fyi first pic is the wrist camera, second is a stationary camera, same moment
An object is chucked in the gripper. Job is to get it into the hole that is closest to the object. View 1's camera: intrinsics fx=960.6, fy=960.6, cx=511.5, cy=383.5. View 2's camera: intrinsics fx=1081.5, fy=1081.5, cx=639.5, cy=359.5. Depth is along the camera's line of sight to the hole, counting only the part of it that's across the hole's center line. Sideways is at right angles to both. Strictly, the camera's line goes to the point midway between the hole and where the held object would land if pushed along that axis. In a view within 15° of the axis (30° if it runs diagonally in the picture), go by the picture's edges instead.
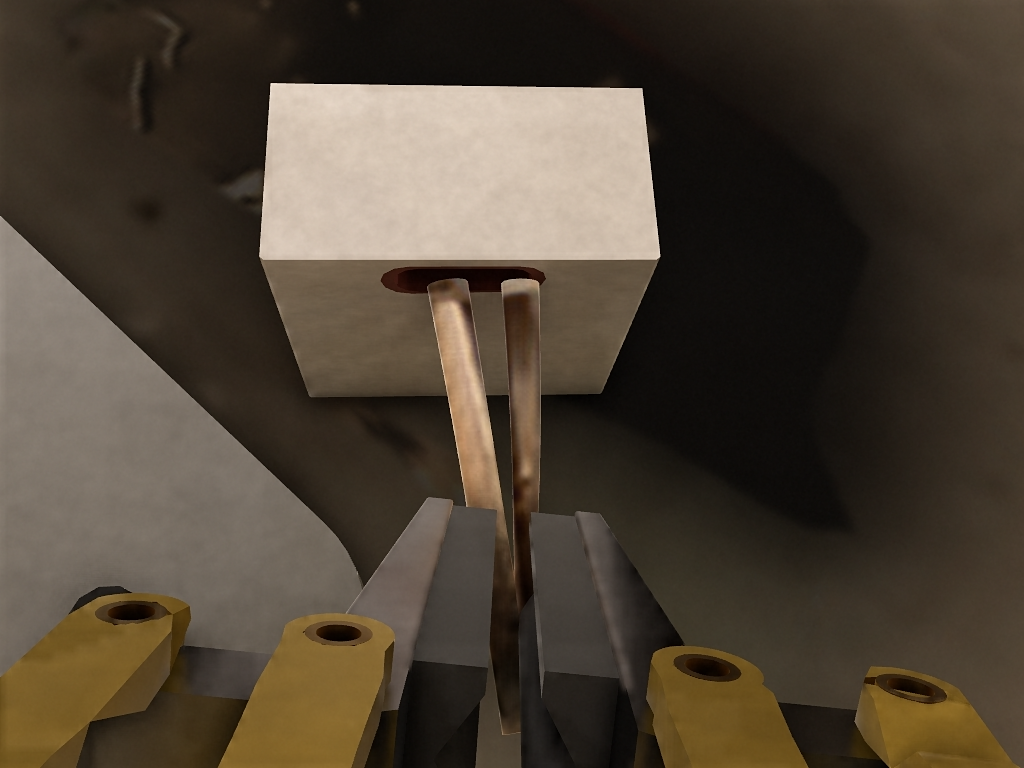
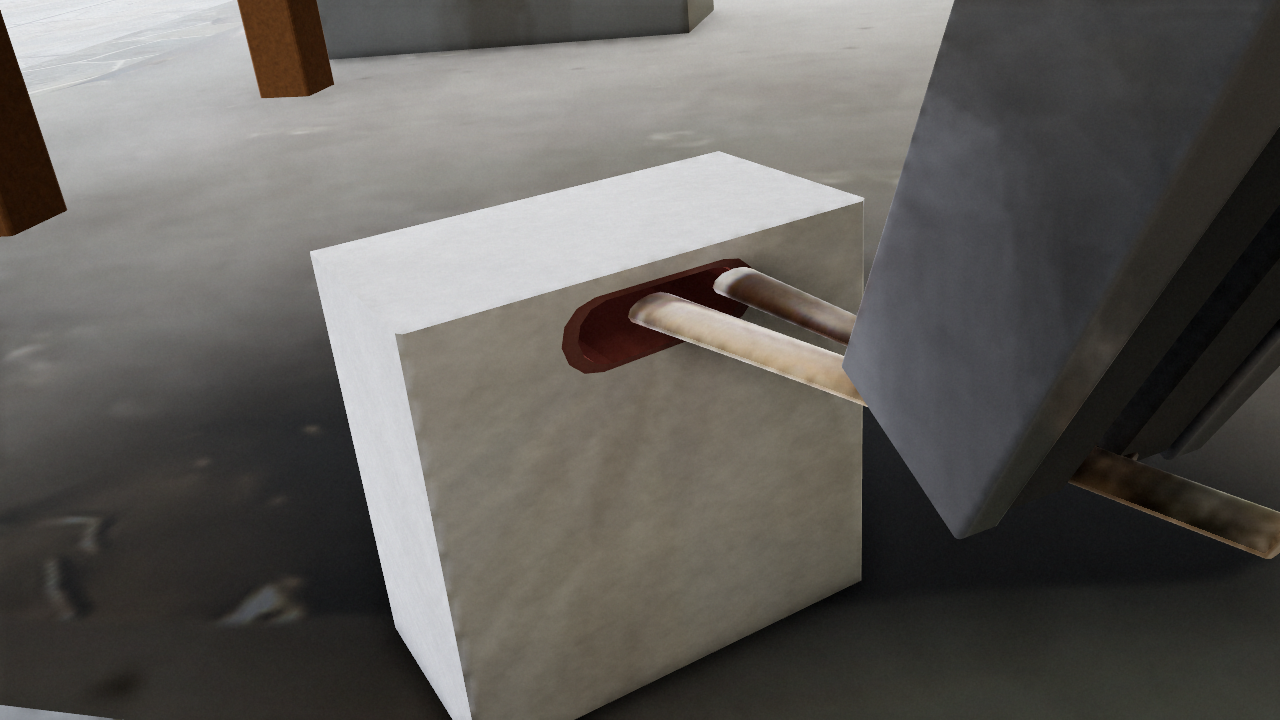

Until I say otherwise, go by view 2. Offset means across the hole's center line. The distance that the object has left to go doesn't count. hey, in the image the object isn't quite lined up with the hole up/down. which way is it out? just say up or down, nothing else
up
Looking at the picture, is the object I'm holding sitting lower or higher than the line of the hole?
higher
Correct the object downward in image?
Yes
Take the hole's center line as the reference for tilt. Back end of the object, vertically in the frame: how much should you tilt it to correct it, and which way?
4°, down
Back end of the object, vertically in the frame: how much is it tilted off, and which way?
4°, up
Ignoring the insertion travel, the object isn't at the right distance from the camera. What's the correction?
Bring it closer to the camera.
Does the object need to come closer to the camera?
Yes.
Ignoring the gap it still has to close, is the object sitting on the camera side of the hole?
No
